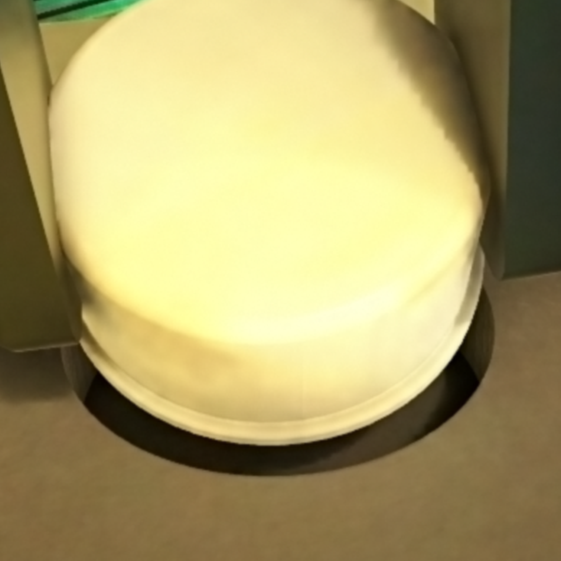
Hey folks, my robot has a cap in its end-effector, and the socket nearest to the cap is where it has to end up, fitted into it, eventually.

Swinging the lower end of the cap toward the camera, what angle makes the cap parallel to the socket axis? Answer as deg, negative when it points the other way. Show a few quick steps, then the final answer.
If it were straight, the cap would be seen about 52° from end-on
It's seen about 26° from end-on
Its rear end leans 52 - 26 = 26° toward the camera, so its lower end points away from the camera
Answer: 26
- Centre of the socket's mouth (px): (271, 318)
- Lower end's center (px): (265, 252)
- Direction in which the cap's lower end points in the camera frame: [0.14, 0.47, 0.87]
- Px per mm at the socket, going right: 10.6
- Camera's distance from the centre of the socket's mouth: 11.4 cm
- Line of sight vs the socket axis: 49 degrees
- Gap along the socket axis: 8.3 mm
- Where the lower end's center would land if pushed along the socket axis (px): (270, 321)
